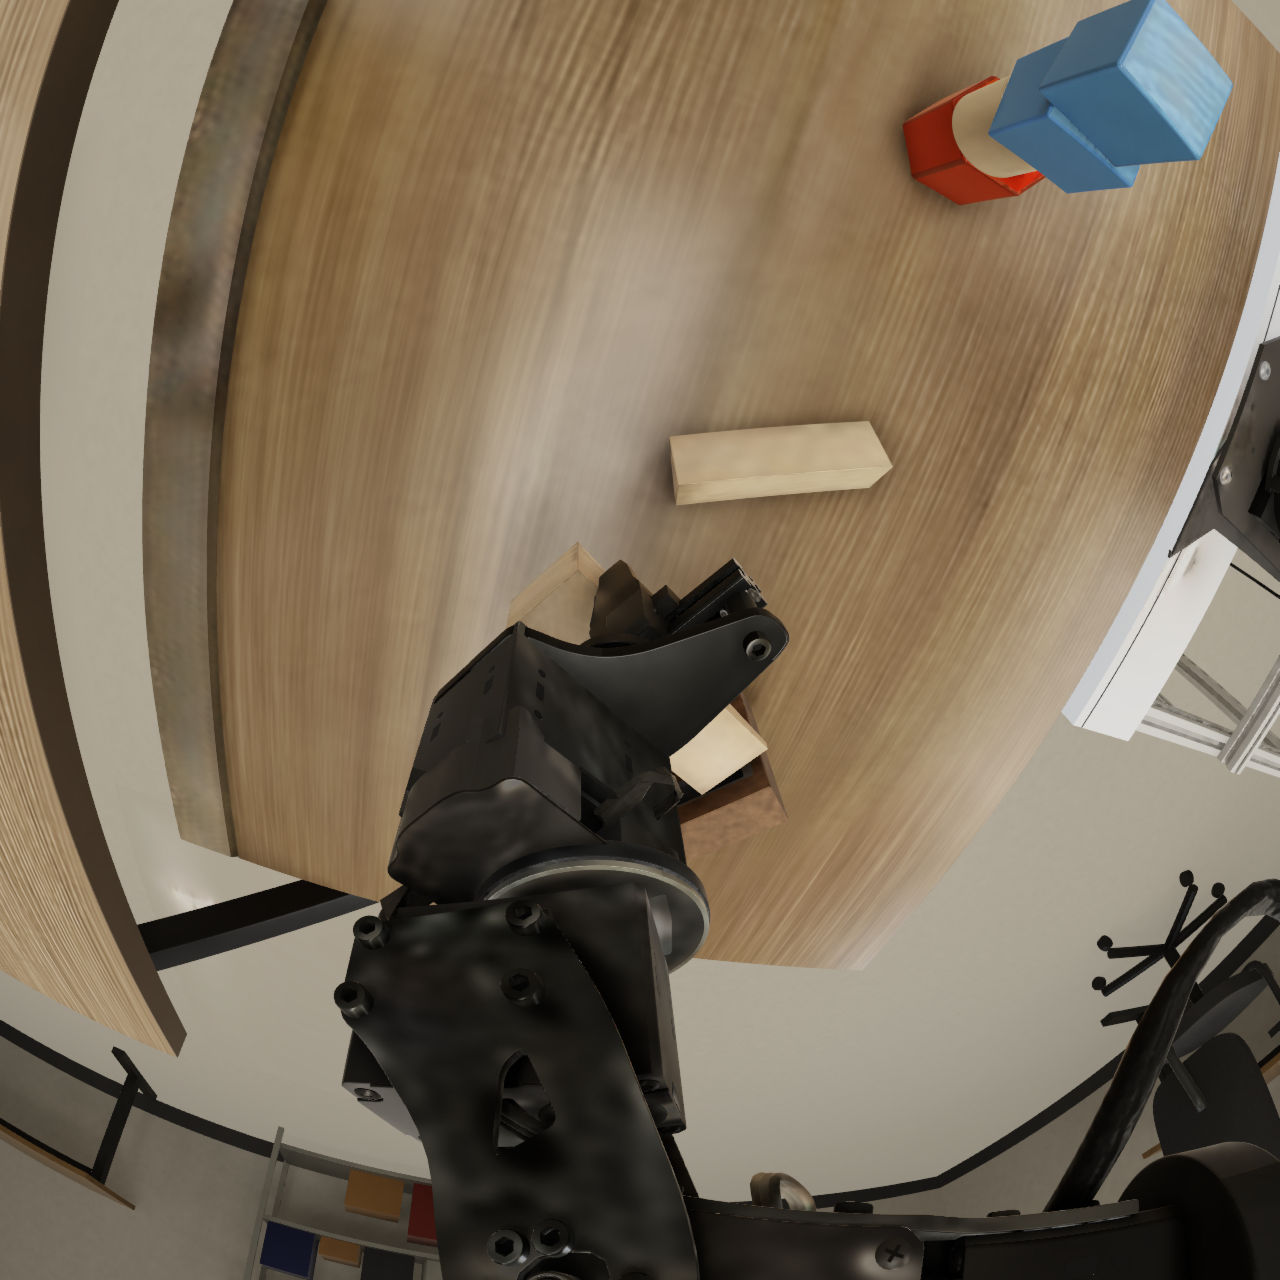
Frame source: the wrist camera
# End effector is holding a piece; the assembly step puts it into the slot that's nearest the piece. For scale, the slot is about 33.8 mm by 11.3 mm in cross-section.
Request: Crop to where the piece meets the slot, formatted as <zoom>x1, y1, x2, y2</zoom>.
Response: <zoom>500, 440, 930, 870</zoom>
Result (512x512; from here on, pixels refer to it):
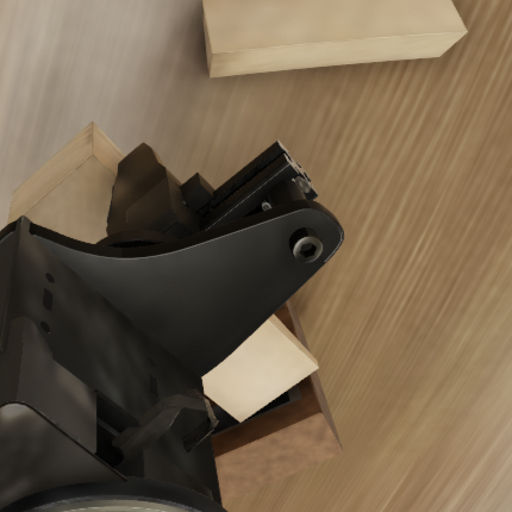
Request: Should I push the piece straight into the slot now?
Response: Not yet. Tilt the piece's back end 13.0 degrees right and 4.1 degrees towards the camera, pivoting on its leading end. Shift the piece 13.6 mm left and 12.0 mm away from the camera. Then slide it straight in.
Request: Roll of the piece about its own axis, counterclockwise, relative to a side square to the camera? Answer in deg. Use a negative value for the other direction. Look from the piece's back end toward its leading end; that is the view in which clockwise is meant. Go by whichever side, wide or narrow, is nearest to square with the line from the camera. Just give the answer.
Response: -20.7
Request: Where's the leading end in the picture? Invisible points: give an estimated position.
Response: (279, 393)
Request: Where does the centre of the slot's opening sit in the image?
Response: (236, 411)
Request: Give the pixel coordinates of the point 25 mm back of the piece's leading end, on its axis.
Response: (224, 341)
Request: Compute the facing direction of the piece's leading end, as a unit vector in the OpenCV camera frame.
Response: [0.66, 0.65, 0.37]
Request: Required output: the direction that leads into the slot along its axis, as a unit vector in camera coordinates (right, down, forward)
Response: [0.47, 0.77, 0.44]
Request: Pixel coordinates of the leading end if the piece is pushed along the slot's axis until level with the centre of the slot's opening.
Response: (289, 409)
